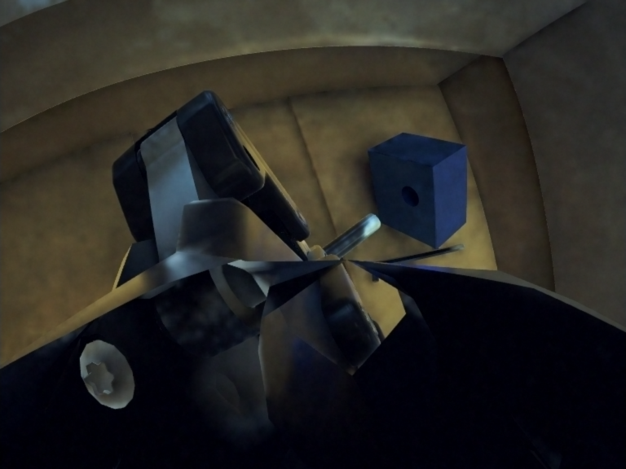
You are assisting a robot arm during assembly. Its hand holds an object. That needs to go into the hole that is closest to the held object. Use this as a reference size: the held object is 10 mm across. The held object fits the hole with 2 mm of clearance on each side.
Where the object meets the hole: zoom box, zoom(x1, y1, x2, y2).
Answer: zoom(290, 160, 430, 300)
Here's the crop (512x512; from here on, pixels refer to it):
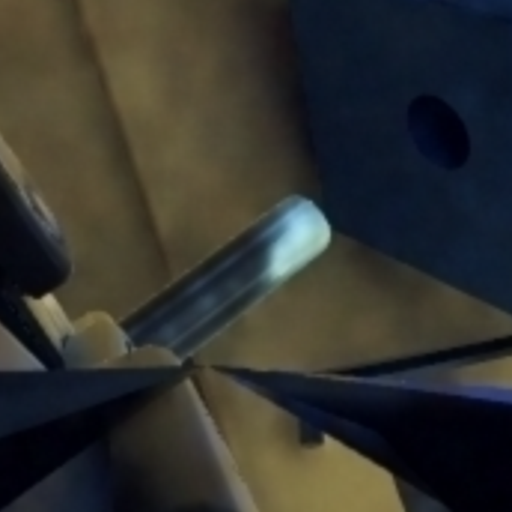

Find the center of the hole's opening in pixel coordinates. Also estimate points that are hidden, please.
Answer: (437, 132)

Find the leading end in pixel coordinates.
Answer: (307, 222)

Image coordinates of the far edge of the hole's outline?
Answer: (416, 146)

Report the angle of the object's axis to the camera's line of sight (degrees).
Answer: 54.7°

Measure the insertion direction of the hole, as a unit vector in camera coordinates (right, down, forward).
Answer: [0.79, -0.49, 0.35]

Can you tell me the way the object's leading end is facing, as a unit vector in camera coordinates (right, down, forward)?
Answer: [0.75, -0.52, 0.42]

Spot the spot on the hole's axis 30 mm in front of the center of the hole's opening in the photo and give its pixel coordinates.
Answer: (314, 217)

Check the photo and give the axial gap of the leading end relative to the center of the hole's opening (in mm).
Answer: 30.5 mm

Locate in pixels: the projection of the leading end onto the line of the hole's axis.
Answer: (312, 218)

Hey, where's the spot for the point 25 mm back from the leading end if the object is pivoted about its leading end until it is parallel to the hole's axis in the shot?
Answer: (186, 304)

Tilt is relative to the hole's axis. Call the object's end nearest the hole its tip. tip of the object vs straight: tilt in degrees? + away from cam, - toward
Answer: +3.7°

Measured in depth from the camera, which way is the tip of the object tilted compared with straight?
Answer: Away from the camera

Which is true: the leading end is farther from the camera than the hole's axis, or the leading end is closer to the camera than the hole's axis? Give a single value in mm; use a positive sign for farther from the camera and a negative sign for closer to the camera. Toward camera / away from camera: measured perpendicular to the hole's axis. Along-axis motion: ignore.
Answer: +2.0
